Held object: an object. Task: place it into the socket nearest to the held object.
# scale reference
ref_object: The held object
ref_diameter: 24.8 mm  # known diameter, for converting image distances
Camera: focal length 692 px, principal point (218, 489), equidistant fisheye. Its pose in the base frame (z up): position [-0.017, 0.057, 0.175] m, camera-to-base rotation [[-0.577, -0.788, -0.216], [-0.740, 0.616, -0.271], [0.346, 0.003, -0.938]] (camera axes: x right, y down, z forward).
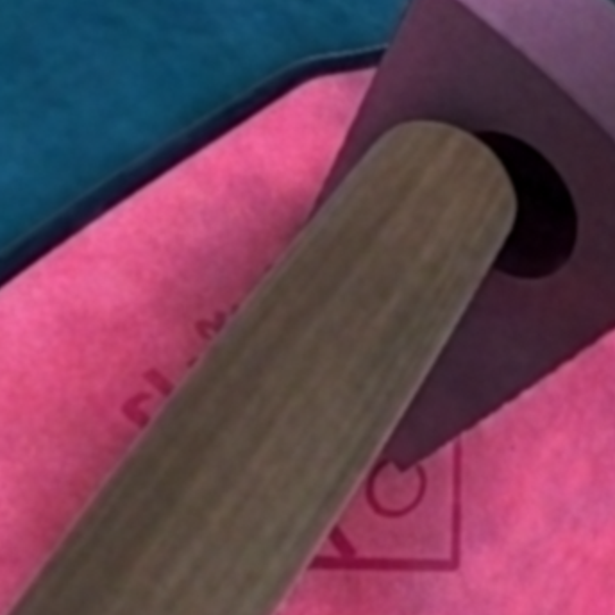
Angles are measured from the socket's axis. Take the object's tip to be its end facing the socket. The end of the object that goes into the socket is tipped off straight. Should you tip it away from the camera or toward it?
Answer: toward

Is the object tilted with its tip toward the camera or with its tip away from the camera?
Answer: It's tilted 1.8° with its tip away from the camera.

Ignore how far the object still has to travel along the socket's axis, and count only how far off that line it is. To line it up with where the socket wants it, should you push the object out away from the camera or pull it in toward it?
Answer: Pull in

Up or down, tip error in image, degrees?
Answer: Up 14.2°

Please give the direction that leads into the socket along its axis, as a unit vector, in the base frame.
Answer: [0.00, -1.00, 0.00]

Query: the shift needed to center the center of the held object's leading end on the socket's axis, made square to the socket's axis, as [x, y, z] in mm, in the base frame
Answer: [-8.3, 0.0, 4.9]

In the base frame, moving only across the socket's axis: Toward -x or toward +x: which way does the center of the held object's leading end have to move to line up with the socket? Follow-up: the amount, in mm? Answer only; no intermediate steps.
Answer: -x, 8 mm

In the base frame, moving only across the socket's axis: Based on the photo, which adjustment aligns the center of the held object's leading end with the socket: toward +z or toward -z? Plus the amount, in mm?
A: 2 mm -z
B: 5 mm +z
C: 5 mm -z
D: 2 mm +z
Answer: B

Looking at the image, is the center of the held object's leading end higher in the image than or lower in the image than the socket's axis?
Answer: higher

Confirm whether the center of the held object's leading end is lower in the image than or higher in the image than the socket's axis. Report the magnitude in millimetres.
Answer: higher, 9 mm

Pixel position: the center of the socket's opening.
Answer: (505, 207)

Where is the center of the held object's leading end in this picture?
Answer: (447, 180)

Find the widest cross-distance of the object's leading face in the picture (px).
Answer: 151 px

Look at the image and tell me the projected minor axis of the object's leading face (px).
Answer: 105 px

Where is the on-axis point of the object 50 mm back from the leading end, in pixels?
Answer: (284, 412)

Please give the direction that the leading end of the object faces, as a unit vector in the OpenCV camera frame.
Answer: [0.56, -0.79, 0.26]

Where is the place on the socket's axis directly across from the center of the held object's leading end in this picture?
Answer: (494, 214)

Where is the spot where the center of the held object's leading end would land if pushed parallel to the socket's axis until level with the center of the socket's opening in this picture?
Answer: (457, 173)

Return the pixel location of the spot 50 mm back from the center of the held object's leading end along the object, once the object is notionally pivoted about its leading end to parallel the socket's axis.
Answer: (211, 343)
